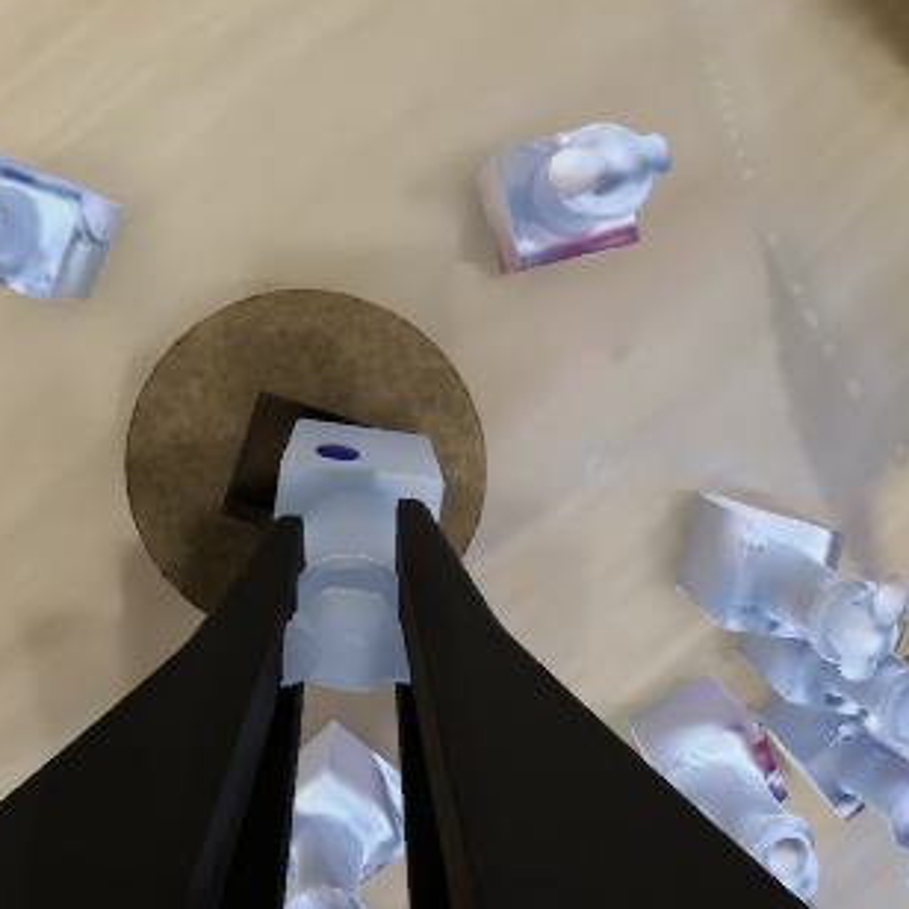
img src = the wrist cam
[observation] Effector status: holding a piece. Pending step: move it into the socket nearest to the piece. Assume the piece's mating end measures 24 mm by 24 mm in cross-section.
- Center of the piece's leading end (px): (354, 490)
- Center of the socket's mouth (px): (303, 473)
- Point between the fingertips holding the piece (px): (350, 541)
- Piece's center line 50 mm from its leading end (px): (350, 588)
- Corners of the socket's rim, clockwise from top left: (260, 389), (388, 432), (345, 555), (219, 513)
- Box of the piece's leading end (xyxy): [280, 416, 429, 559]
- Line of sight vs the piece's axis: 15°
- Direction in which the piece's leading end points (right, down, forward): [0.02, -0.05, 1.00]
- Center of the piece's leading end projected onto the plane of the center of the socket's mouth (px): (354, 488)
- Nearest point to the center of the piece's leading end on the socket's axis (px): (302, 475)
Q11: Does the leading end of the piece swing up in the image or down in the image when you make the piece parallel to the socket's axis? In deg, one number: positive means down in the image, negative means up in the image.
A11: +4
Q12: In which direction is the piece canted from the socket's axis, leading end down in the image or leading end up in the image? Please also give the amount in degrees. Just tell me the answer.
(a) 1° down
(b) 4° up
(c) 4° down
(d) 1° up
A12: b
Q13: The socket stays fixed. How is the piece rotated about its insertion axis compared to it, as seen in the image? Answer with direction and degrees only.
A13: counterclockwise 10 degrees
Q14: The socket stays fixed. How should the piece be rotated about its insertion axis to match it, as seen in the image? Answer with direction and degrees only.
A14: clockwise 10 degrees
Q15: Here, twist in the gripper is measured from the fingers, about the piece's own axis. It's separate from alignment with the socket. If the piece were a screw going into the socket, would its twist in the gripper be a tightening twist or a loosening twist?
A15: It would be a tightening twist of 8 degrees.
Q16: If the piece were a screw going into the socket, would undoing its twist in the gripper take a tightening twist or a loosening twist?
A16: It would take a loosening twist of 8 degrees.
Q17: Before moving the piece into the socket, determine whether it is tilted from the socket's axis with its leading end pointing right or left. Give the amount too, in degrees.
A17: 0°
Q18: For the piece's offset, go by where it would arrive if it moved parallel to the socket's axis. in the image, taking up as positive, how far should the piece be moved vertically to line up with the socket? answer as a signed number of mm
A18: +2.7 mm
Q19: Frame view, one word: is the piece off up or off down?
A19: down
